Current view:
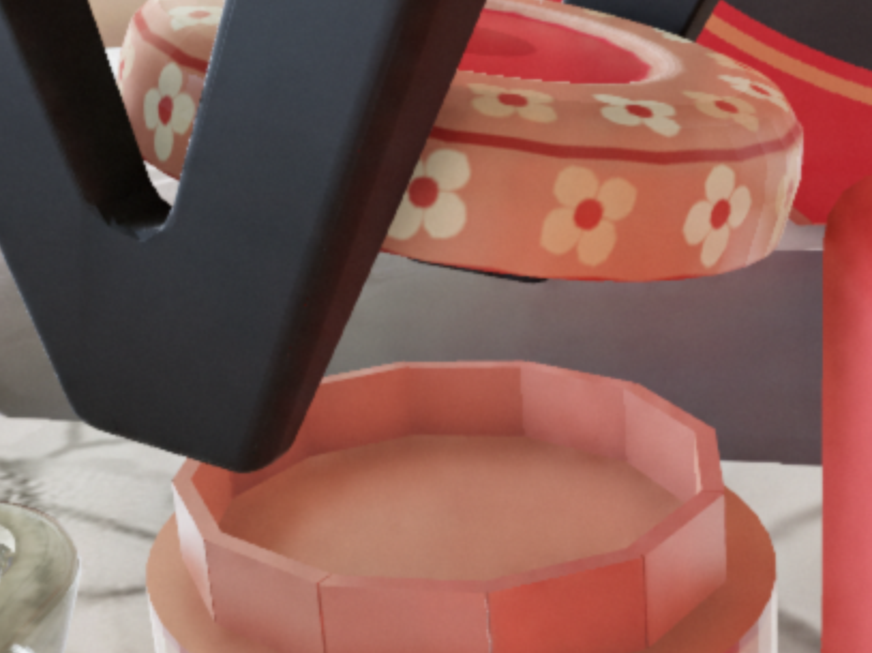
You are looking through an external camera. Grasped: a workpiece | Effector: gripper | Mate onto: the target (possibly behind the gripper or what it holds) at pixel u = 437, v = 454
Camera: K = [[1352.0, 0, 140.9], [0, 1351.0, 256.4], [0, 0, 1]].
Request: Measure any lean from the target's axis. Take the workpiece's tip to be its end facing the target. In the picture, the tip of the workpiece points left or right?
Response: left
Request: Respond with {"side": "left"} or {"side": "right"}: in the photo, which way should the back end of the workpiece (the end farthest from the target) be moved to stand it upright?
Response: {"side": "left"}
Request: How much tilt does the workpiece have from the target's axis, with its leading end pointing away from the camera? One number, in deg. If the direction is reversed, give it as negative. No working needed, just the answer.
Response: 3
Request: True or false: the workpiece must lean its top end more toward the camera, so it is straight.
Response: False
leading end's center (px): (435,151)
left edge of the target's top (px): (175,465)
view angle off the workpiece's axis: 75 deg
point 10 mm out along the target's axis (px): (427,327)
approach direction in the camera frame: [0.13, 0.95, 0.27]
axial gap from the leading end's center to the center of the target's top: 23 mm
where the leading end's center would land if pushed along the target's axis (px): (457,449)
